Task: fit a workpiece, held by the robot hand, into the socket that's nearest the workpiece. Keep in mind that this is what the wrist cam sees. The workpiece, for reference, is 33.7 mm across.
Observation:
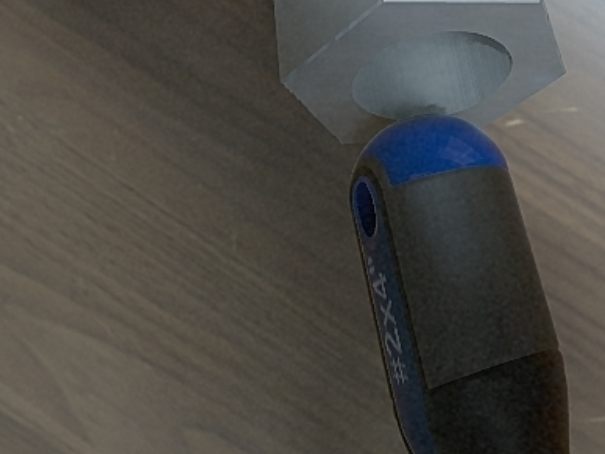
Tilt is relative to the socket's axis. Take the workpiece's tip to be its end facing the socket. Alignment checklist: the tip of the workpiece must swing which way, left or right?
right

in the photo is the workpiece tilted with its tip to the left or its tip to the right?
left

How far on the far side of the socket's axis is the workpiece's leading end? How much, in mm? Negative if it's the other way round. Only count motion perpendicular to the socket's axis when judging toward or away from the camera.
-1.6

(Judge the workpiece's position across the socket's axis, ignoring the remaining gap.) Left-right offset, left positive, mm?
5.9 mm

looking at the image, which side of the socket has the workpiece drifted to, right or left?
left

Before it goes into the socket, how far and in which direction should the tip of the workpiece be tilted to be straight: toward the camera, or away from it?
10.0° away from the camera

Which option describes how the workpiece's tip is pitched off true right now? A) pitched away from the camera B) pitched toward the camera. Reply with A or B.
B
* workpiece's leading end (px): x=414, y=122
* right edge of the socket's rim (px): x=512, y=63
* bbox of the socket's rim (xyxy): [351, 31, 511, 120]
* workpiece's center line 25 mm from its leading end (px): x=442, y=235
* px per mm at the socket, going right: 4.4
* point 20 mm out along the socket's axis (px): x=449, y=157
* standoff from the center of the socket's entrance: 10.8 mm
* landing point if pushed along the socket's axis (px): x=406, y=80
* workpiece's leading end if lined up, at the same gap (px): x=441, y=120
